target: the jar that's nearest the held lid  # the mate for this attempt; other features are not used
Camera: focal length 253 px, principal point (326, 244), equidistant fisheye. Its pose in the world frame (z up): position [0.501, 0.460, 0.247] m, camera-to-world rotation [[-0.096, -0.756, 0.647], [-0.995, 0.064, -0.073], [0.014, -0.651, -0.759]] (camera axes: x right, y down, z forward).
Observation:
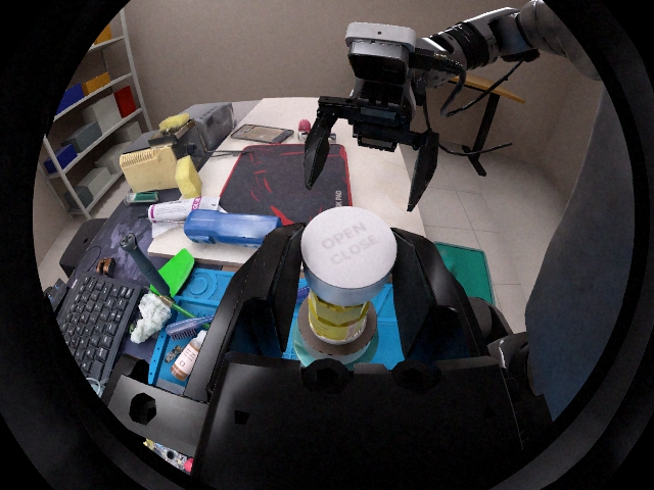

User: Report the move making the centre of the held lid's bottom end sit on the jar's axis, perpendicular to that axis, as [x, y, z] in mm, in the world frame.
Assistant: [4.5, 0.5, 0.0]
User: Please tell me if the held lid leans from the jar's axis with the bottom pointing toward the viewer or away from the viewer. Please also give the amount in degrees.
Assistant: 9° away
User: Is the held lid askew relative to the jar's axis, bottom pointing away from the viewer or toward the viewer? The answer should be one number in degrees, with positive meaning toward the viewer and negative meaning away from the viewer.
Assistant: -9
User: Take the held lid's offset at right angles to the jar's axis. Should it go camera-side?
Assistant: No.
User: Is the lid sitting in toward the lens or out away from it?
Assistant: in
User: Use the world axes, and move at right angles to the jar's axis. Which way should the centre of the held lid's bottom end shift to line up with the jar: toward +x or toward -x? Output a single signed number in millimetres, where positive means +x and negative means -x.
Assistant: 4.5
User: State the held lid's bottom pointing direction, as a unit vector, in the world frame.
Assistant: [0.15, -0.03, -0.99]
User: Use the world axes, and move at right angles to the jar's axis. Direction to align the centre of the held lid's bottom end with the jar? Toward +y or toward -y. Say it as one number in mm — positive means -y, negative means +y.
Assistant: -0.5
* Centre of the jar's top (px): (340, 284)
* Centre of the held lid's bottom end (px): (346, 265)
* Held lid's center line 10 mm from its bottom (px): (348, 253)
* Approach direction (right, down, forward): [-0.01, 0.65, 0.76]
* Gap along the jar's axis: 21.7 mm
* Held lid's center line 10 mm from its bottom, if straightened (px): (348, 250)
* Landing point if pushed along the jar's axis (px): (342, 292)
